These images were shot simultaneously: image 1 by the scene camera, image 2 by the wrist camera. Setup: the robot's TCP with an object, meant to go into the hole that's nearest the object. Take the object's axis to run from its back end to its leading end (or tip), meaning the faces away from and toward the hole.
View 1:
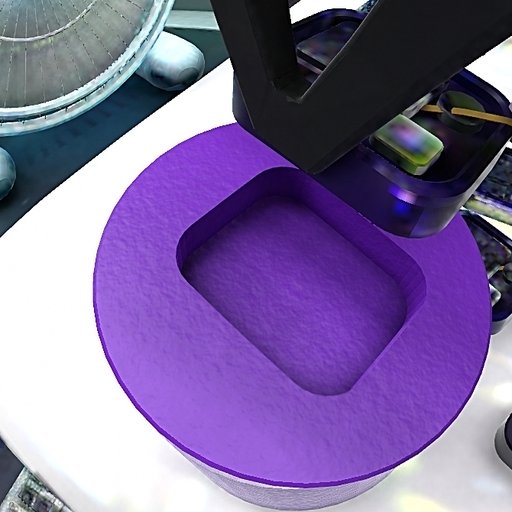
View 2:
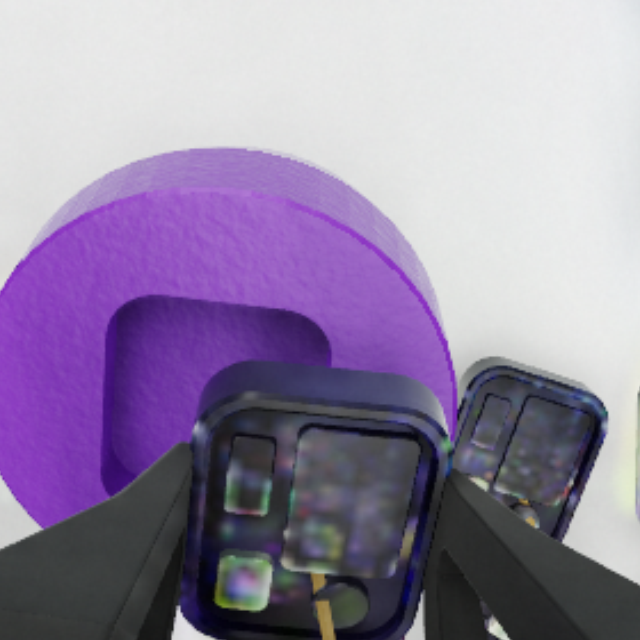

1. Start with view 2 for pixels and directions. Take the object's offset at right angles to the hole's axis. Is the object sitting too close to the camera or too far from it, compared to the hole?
Too close

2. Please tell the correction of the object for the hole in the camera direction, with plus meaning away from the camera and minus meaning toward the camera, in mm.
+5 mm

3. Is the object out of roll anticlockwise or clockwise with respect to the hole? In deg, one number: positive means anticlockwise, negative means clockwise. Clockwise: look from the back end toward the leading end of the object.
0

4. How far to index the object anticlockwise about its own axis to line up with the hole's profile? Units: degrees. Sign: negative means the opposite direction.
0

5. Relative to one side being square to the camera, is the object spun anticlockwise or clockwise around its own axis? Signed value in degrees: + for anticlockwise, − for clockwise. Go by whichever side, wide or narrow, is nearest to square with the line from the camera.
-8

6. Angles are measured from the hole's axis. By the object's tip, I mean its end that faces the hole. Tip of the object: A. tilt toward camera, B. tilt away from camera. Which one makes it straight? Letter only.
A

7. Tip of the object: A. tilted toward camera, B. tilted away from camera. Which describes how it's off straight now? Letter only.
B

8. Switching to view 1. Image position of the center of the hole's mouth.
(305, 268)

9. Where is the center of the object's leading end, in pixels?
(368, 128)

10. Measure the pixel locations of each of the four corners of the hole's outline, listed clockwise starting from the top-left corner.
(157, 251), (285, 154), (441, 282), (331, 415)

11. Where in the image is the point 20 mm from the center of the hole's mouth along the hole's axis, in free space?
(323, 220)

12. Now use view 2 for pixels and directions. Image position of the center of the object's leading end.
(309, 494)

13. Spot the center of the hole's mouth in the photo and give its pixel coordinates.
(211, 421)

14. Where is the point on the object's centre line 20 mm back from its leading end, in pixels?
(309, 565)

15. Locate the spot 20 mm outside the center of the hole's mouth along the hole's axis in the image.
(200, 480)

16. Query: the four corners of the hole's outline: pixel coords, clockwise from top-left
(107, 288), (339, 315), (303, 536), (99, 510)

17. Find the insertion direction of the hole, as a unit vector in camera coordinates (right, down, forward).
[0.10, -0.39, 0.91]

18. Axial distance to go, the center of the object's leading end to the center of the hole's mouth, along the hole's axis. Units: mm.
28 mm

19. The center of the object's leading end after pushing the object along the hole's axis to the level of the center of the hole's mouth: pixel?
(311, 407)

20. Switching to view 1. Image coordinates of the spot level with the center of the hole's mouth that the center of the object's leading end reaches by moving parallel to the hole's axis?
(337, 206)

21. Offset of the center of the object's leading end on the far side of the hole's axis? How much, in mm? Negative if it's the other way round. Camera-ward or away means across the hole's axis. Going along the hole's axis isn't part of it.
20

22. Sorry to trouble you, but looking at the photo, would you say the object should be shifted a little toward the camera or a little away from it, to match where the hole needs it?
toward

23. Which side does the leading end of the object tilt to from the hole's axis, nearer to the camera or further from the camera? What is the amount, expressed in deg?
nearer, 2 degrees
